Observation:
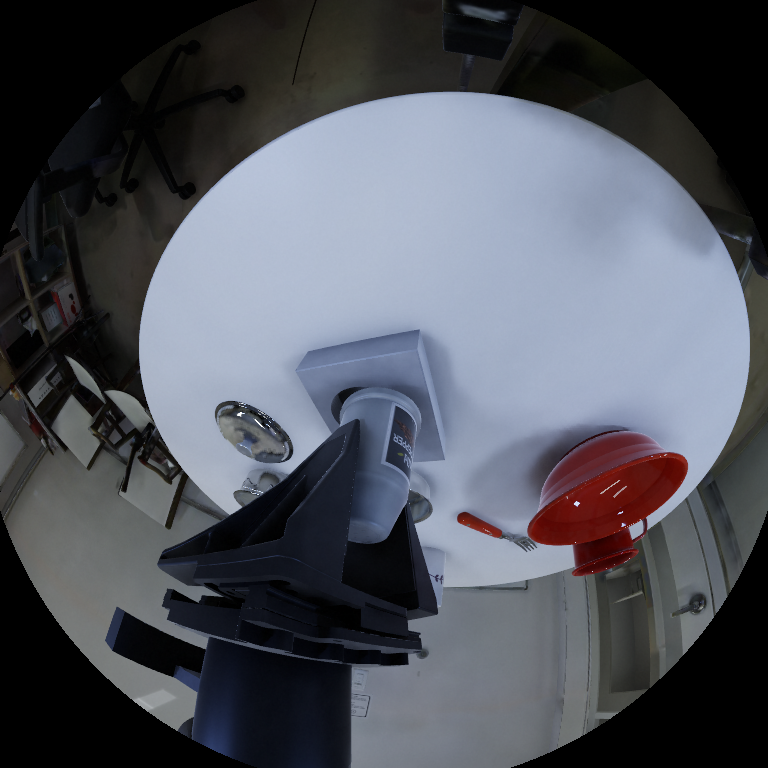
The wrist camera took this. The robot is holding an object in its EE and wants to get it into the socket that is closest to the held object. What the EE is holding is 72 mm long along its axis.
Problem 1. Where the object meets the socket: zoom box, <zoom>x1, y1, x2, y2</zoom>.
<zoom>240, 260, 540, 560</zoom>
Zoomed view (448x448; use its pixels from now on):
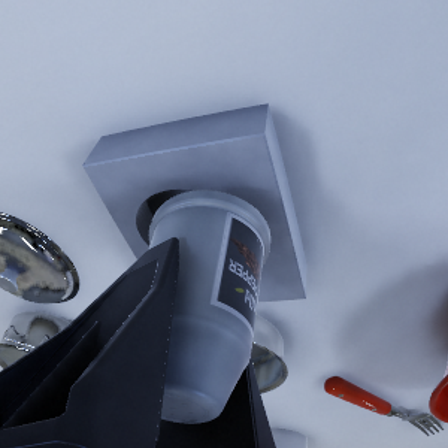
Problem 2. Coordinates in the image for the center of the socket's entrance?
(188, 230)
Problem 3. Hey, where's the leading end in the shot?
(210, 235)
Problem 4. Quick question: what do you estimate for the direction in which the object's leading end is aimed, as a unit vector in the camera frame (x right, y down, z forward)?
[0.14, -0.58, 0.80]
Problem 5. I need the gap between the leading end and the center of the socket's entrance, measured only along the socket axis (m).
0.0147 m
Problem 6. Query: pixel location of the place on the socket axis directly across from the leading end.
(181, 255)
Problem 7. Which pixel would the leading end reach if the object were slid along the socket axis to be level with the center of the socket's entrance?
(216, 210)
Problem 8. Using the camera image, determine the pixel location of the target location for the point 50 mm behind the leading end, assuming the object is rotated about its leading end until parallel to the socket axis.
(183, 348)
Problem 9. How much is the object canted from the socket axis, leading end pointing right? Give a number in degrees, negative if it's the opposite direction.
-0.3
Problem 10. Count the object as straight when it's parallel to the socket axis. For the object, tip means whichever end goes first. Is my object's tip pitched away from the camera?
Yes.
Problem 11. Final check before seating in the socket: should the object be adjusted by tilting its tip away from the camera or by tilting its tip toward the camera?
It should be adjusted by tilting its tip 3.8° toward the camera.
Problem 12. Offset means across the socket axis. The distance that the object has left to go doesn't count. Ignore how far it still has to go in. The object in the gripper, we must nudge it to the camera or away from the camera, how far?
Away from the camera, 16.3 mm.
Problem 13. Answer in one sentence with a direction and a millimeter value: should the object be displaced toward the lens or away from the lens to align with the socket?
It should be displaced 16.3 mm away from the lens.
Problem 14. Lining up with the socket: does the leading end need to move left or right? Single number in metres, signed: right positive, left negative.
-0.0093
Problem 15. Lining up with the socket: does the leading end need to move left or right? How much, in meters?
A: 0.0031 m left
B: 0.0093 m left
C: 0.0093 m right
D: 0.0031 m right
B
